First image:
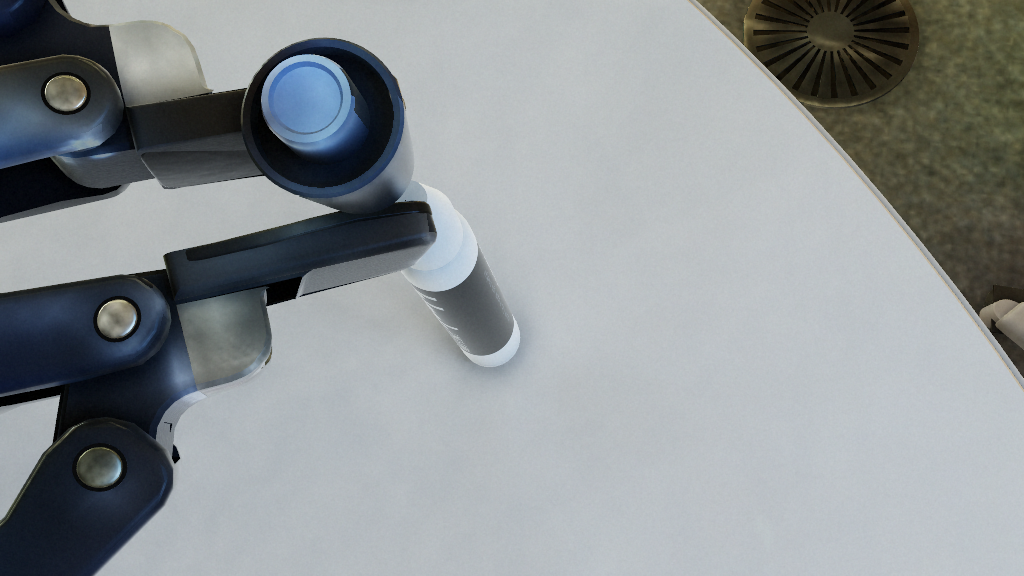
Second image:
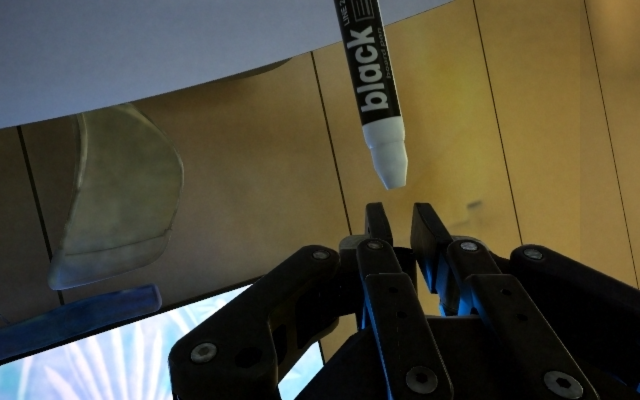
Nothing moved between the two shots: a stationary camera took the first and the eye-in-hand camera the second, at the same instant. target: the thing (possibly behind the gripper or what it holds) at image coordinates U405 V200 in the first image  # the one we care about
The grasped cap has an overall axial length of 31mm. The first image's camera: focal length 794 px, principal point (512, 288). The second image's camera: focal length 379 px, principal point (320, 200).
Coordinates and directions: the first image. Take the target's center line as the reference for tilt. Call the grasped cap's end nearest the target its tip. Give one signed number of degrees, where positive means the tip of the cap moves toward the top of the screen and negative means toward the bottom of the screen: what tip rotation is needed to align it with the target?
-13
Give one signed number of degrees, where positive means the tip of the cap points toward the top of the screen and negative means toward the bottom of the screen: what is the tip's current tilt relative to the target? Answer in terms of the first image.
13
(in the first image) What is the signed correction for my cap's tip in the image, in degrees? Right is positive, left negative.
6°
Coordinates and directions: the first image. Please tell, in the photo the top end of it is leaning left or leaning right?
right
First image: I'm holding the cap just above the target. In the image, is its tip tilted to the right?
No
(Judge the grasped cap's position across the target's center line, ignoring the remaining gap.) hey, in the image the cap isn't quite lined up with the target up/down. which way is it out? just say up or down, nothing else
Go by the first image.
down
